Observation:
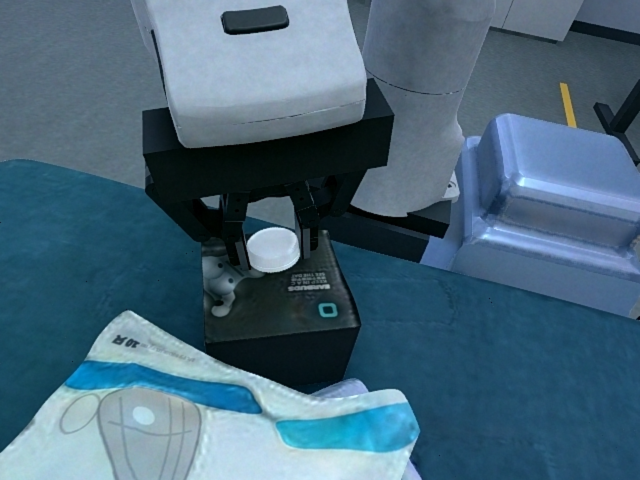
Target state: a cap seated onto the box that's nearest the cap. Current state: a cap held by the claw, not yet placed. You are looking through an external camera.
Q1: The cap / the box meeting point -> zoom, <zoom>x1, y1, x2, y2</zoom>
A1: <zoom>150, 140, 410, 400</zoom>
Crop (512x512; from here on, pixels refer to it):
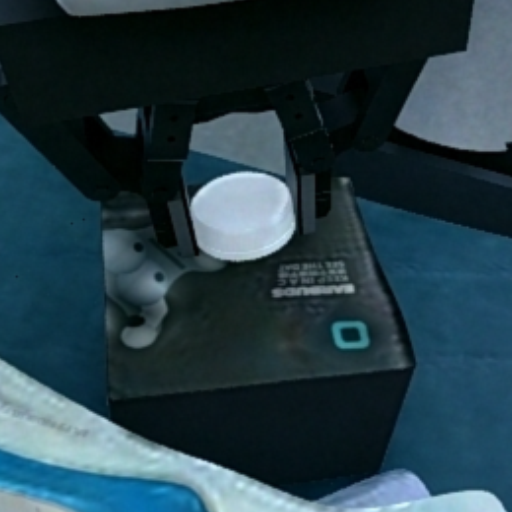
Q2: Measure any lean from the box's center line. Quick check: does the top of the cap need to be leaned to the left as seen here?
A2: No.
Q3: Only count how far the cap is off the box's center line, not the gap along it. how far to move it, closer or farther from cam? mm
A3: closer, 13.8 mm
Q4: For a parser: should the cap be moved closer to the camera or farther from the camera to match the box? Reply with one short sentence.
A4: It should be moved closer to the camera.
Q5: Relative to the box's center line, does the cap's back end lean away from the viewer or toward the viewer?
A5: Away
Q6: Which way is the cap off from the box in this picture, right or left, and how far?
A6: Left, 3.8 mm
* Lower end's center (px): (244, 226)
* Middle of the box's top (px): (250, 272)
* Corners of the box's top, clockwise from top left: (98, 186), (358, 173), (421, 369), (106, 402)
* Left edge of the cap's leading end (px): (194, 229)
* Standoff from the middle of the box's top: 10.0 mm
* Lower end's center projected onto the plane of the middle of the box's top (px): (243, 244)
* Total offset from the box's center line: 14.3 mm
